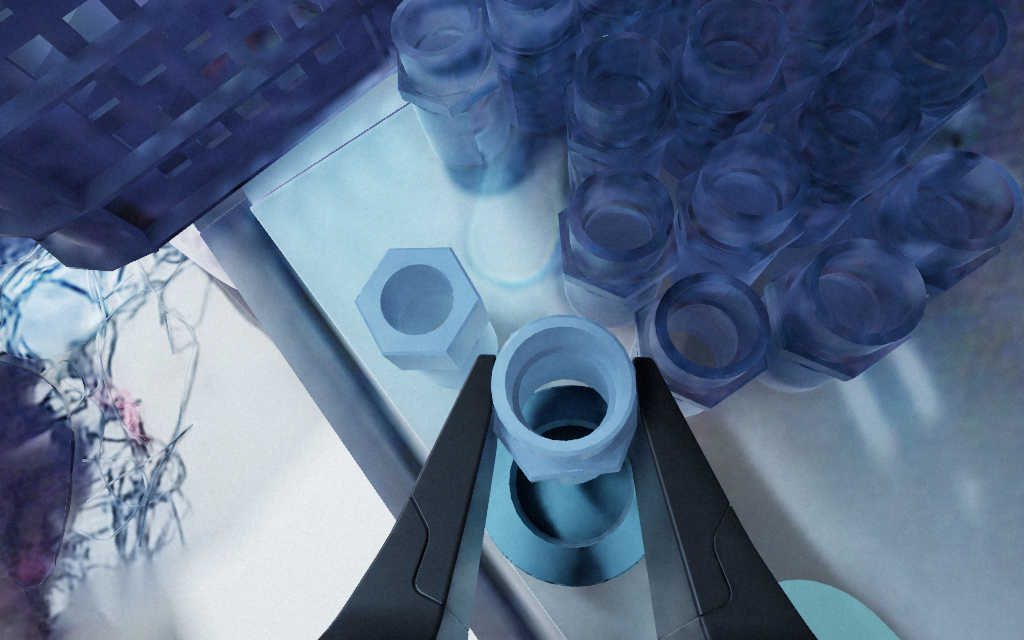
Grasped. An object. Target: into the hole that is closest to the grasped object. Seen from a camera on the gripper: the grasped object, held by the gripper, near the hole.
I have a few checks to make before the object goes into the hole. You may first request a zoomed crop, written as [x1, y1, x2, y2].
[350, 220, 770, 640]
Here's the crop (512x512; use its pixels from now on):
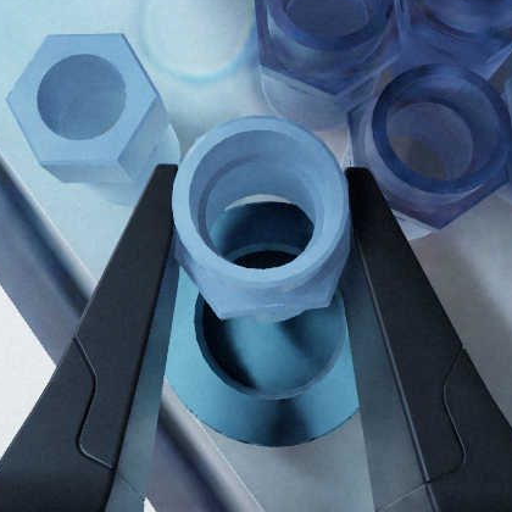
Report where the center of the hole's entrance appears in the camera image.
(269, 318)
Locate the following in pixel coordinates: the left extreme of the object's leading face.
(192, 250)
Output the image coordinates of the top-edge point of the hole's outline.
(267, 242)
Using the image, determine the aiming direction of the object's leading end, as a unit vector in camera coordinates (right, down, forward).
[0.10, 0.30, 0.95]
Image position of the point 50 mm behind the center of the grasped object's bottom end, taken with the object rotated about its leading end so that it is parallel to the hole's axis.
(254, 218)
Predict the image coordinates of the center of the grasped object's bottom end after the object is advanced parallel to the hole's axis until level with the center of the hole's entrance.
(264, 253)
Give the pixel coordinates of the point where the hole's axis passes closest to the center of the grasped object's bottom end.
(268, 318)
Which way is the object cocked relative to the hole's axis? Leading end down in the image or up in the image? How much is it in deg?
down, 2°
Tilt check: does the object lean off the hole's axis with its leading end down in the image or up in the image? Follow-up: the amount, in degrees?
down, 2°
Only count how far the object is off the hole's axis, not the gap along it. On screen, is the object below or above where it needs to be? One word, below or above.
above
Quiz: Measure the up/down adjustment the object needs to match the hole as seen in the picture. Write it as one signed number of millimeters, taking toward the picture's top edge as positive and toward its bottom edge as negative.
-14.5 mm
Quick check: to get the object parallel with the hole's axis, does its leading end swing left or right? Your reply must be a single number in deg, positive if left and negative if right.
-1
